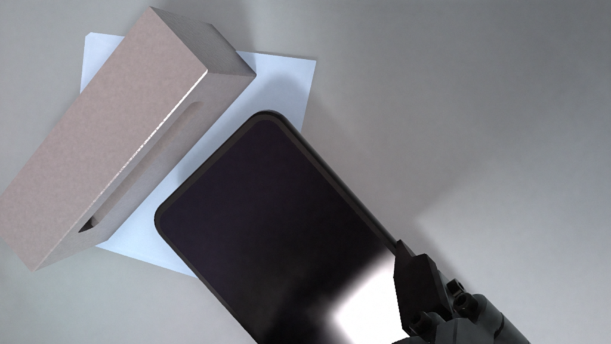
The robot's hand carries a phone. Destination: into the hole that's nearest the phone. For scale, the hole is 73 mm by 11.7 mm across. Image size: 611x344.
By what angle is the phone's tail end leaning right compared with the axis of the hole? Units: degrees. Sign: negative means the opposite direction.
0
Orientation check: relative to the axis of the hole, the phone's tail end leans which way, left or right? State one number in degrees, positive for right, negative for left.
0
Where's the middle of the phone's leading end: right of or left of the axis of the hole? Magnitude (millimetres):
20.4 mm right
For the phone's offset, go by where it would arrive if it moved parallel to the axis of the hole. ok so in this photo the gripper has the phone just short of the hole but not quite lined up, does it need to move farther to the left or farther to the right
farther to the left
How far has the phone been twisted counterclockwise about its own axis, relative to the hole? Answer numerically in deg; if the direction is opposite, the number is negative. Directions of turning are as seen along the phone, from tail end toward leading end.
-1
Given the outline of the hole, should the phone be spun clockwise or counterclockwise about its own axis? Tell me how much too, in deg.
1° counterclockwise
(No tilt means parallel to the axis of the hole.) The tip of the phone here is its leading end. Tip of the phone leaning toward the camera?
Yes
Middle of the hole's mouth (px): (139, 169)
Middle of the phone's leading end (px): (205, 161)
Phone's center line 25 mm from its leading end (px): (248, 209)
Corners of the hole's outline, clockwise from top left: (192, 101), (207, 101), (95, 227), (75, 234)
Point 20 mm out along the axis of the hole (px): (174, 208)
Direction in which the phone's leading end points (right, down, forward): [-0.67, -0.74, -0.01]
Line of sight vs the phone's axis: 82°
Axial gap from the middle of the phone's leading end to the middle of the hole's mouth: 13.8 mm
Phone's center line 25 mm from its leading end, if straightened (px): (248, 209)
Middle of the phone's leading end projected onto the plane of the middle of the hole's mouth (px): (181, 135)
